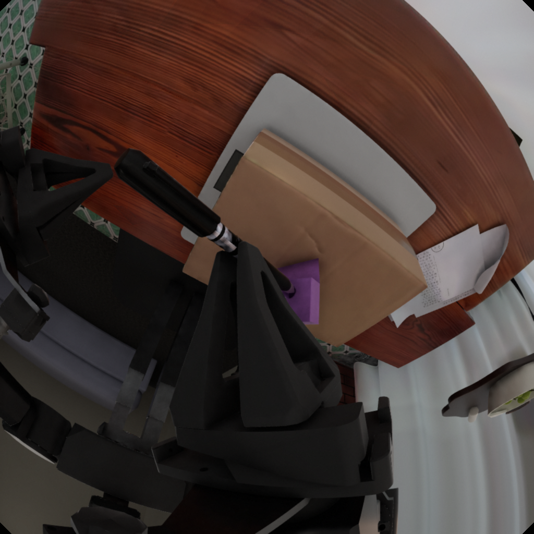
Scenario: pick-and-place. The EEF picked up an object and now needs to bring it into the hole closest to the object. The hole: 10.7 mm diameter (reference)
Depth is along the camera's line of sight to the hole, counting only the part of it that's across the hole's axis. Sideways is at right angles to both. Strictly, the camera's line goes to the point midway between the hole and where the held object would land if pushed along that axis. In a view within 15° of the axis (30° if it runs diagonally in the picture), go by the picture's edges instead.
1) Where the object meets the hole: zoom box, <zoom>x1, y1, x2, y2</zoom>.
<zoom>250, 220, 350, 320</zoom>
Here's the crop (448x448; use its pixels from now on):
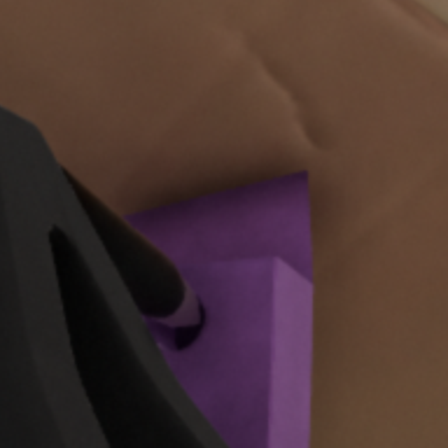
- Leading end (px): [200, 323]
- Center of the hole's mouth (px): [174, 319]
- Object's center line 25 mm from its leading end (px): [131, 271]
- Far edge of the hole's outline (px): [149, 305]
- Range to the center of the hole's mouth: 18.5 cm
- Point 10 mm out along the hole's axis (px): [146, 304]
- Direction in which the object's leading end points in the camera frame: [0.48, 0.38, 0.79]
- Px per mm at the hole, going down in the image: 6.2
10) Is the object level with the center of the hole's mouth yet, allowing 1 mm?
Yes
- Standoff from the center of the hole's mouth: 0.2 mm
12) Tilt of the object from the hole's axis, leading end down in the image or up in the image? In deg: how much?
Down, 4°
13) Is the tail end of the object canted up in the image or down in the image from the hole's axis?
Up
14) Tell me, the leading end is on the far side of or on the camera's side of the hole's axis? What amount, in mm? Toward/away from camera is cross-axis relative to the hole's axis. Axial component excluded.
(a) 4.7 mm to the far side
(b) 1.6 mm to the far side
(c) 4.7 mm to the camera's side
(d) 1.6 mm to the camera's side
c
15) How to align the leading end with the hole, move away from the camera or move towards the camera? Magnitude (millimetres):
Away, 4.7 mm
